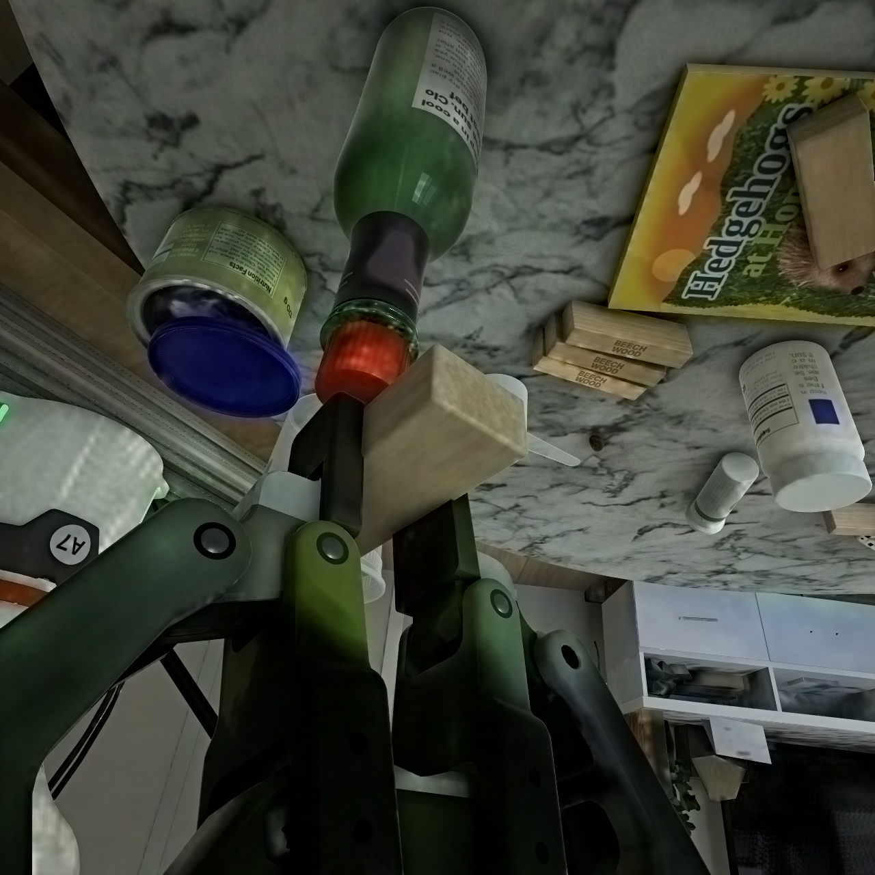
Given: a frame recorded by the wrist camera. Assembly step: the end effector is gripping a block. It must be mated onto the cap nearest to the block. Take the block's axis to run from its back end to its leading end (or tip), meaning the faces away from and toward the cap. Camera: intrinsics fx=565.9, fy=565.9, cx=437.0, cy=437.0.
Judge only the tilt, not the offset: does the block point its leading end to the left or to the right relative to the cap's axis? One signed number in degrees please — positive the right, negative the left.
-2
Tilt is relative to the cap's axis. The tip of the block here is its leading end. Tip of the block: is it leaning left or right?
Left.
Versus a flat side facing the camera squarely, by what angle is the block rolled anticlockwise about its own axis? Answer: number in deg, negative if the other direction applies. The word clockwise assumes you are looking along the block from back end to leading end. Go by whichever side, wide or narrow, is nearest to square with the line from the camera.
-31
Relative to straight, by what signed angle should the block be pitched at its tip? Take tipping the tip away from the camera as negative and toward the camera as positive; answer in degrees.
+6°
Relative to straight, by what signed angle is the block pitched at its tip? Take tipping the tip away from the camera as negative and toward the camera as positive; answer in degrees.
-6°
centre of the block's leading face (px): x=378, y=453
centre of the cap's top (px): x=357, y=397
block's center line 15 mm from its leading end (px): x=371, y=505
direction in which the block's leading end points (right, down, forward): [0.03, -0.78, 0.63]
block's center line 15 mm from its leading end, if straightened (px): x=368, y=508
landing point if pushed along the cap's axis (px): x=387, y=401
